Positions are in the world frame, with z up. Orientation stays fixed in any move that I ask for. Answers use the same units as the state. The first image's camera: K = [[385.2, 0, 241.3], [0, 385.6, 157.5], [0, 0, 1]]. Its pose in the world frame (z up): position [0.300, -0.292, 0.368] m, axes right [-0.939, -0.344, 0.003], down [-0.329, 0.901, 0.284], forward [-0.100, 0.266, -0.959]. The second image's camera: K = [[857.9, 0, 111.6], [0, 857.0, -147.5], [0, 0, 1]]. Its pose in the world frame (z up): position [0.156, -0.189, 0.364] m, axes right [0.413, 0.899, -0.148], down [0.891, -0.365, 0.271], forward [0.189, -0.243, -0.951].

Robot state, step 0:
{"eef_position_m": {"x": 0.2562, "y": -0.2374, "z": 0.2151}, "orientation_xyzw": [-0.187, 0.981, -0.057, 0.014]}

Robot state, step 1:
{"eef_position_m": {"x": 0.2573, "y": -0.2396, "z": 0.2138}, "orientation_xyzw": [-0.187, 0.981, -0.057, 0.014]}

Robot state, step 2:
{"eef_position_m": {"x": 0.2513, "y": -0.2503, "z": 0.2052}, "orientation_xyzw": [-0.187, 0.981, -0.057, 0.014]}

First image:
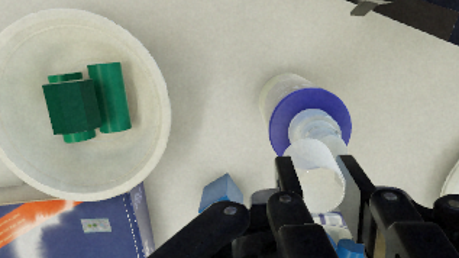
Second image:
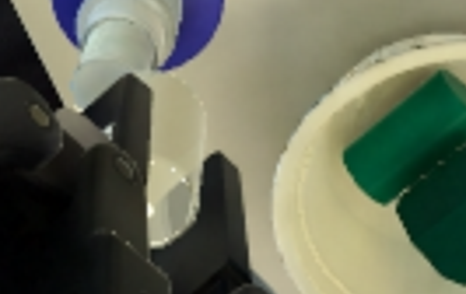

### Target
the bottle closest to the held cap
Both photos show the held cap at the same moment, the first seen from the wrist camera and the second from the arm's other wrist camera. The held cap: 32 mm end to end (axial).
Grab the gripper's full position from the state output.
{"x": 0.2513, "y": -0.2503, "z": 0.2052}
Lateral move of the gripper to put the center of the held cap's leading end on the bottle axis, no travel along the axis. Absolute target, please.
{"x": 0.2422, "y": -0.2582, "z": 0.2052}
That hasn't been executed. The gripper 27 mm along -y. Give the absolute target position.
{"x": 0.2513, "y": -0.2773, "z": 0.2052}
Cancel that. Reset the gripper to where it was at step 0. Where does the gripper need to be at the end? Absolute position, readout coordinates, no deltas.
{"x": 0.2562, "y": -0.2374, "z": 0.2151}
